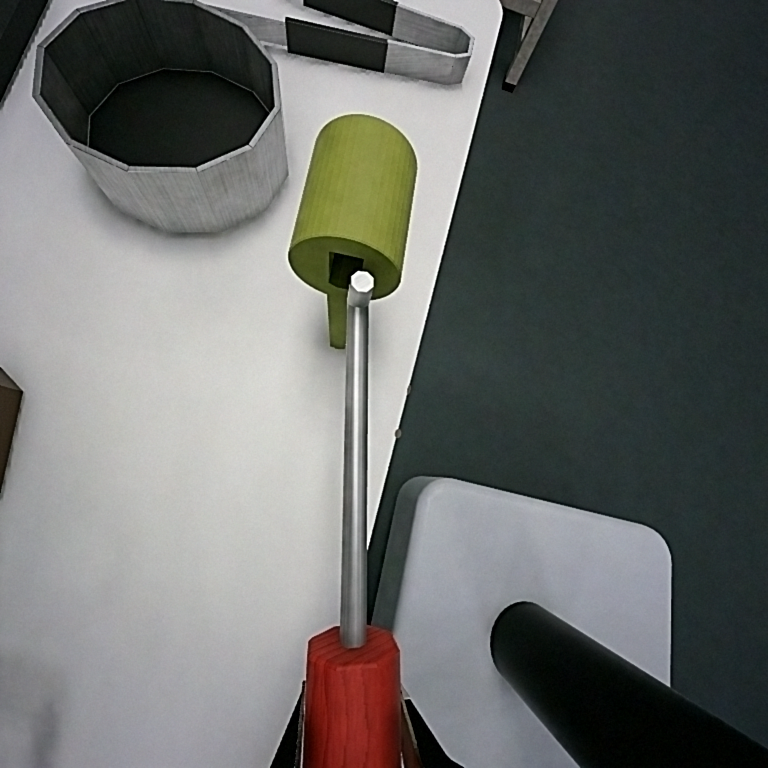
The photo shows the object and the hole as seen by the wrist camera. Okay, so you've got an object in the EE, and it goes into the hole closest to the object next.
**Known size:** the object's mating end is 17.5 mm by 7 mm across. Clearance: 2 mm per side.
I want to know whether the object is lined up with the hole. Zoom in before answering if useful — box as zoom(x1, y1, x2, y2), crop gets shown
zoom(170, 190, 490, 510)
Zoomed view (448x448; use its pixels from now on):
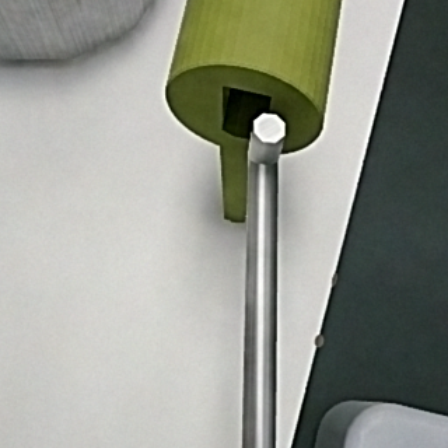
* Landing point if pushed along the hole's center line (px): (269, 111)
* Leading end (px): (265, 133)
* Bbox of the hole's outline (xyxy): [221, 86, 270, 140]
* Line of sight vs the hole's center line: 59°
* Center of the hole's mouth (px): (244, 116)
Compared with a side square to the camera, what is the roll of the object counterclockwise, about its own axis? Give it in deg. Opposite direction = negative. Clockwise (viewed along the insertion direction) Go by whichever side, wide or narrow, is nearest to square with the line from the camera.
-5
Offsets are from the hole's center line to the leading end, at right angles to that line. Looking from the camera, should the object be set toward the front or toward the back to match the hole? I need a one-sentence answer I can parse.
It should be set toward the back.
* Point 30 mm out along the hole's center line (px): (222, 232)
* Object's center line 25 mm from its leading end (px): (264, 236)
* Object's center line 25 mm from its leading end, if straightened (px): (247, 234)
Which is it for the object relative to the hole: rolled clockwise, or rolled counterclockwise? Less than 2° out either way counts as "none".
none
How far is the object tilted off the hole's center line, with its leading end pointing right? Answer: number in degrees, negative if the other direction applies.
-9
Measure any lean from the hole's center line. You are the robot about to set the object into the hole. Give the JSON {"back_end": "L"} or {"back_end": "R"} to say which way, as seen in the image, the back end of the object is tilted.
{"back_end": "R"}
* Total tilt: 9°
